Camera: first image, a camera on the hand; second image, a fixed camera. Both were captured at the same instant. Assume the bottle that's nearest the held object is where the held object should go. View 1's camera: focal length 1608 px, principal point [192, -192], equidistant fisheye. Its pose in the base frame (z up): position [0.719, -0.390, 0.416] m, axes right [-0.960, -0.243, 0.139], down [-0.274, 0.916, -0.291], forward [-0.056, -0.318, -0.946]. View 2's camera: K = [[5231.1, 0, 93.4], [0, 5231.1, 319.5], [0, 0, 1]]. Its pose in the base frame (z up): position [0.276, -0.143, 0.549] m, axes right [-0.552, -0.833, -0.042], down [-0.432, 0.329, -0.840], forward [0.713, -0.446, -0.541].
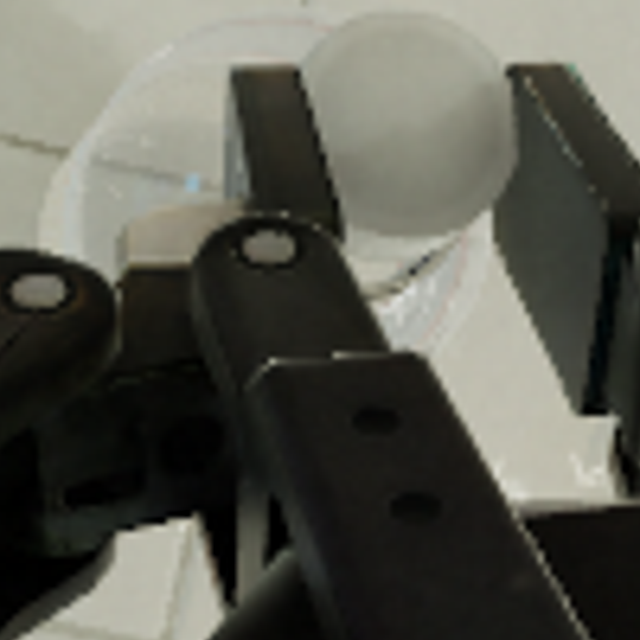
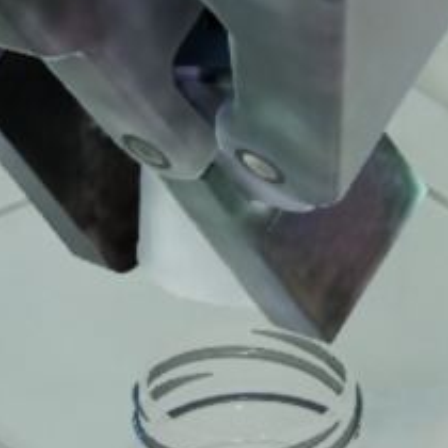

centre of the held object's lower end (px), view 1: [382, 147]
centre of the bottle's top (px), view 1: [371, 191]
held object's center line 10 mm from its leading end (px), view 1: [401, 127]
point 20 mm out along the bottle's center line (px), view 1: [417, 179]
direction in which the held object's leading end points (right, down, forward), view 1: [-0.08, 0.41, 0.91]
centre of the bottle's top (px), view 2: [246, 377]
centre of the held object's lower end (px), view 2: [255, 259]
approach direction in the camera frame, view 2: [0.04, 0.84, 0.54]
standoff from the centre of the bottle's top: 0.013 m
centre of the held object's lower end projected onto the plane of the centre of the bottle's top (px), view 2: [257, 355]
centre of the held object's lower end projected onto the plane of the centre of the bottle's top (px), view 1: [355, 157]
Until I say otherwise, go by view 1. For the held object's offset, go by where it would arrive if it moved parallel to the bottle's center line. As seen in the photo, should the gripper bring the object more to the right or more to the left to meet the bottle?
It should bring it more to the right.
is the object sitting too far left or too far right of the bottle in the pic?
too far left
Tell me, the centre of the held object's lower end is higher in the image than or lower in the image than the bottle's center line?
higher
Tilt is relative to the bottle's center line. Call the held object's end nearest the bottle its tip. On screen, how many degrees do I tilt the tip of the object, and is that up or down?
7.2°, up
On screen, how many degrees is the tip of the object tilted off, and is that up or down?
7.2°, down
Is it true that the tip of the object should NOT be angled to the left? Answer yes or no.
no
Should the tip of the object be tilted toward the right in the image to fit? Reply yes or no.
no
